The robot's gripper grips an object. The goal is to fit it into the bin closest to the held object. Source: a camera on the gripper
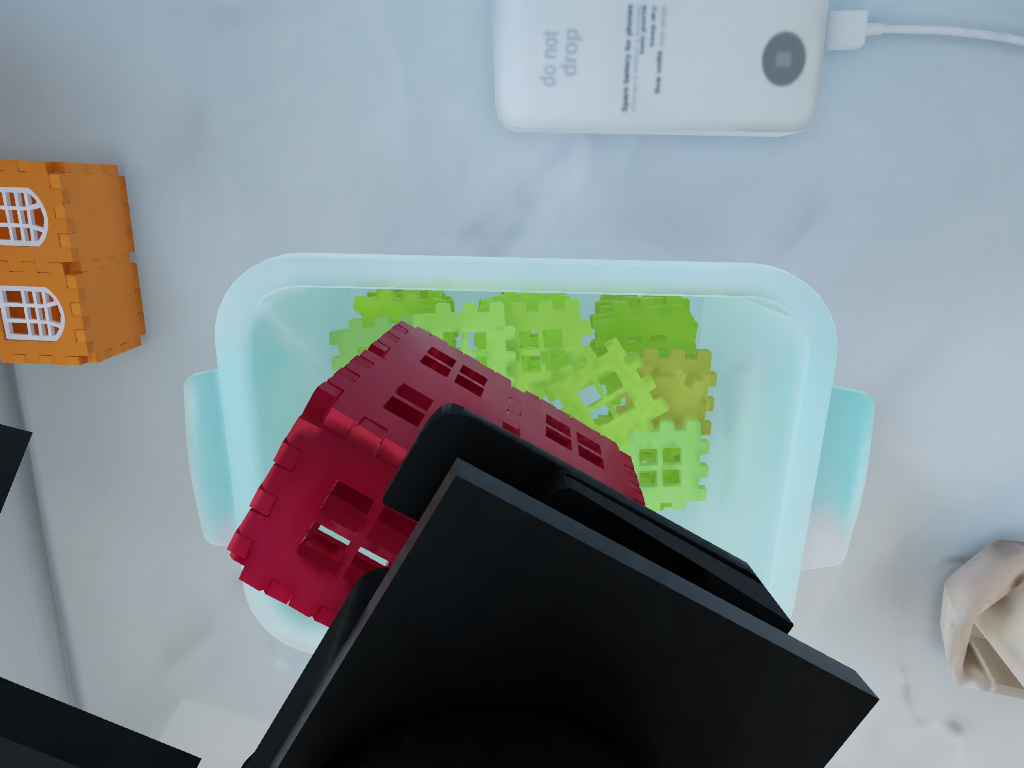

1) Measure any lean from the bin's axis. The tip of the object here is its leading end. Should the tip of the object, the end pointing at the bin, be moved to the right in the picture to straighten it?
No
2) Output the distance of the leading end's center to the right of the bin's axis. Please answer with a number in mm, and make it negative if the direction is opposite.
-15.7
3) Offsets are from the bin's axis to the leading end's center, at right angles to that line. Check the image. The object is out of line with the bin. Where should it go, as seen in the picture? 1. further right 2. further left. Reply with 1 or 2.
1
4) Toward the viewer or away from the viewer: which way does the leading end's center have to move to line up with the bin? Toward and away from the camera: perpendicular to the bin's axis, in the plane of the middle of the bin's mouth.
away
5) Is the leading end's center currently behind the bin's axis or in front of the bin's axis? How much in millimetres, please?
19.2 mm in front
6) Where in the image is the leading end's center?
(484, 439)
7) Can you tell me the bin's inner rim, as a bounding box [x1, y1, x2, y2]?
[231, 281, 822, 655]
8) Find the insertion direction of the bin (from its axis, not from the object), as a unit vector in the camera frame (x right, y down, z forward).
[0.03, -0.29, 0.96]
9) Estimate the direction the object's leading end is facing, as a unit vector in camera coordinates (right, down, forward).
[0.06, -0.27, 0.96]
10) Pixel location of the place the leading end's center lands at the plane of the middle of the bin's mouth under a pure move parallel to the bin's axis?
(485, 435)
